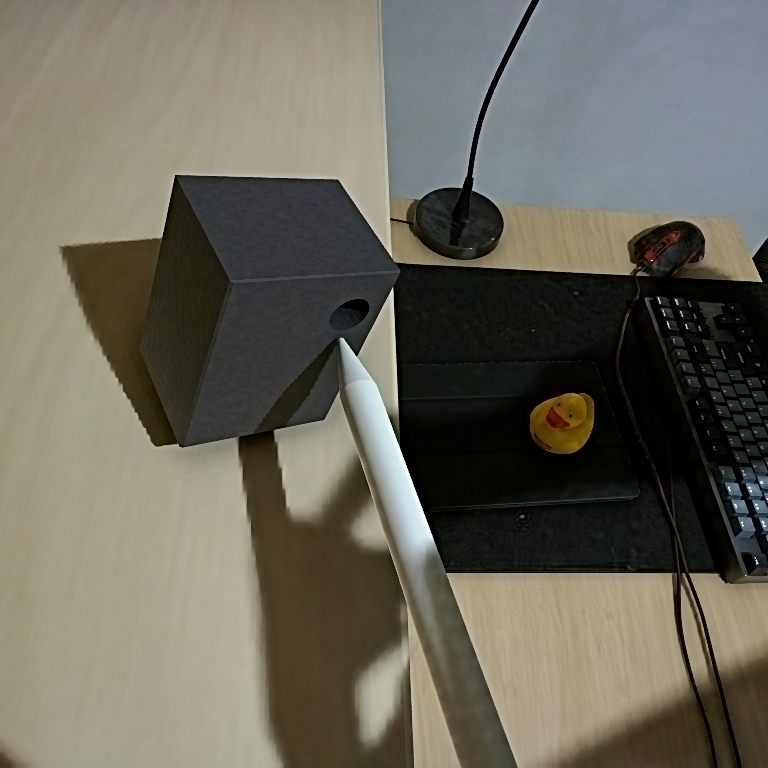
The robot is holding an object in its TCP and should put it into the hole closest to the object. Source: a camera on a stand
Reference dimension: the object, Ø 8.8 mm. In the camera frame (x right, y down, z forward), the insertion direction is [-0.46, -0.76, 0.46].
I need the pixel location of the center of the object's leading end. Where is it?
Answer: [340, 339]
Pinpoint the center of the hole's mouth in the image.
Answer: [349, 315]
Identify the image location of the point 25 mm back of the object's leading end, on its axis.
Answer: [368, 419]
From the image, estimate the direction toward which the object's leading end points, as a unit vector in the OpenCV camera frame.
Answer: [-0.29, -0.75, 0.59]
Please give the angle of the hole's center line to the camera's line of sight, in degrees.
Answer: 56
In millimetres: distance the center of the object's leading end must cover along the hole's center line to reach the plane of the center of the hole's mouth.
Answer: 1.0 mm
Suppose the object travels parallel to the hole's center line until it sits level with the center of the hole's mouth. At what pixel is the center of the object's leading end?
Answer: [338, 335]
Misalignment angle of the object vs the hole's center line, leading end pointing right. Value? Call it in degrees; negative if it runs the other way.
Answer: 8
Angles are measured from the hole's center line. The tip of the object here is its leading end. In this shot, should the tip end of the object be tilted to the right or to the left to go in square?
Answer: It should be tilted to the left.
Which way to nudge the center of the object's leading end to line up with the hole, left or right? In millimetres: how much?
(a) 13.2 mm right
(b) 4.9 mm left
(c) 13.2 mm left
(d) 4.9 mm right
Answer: d
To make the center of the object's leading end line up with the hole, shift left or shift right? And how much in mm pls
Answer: 4.9 mm right
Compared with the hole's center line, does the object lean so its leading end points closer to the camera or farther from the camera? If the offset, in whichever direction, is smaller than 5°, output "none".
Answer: farther
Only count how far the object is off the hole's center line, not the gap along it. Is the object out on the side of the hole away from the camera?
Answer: Yes
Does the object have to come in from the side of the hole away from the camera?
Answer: Yes
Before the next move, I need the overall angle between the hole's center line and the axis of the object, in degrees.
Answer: 12
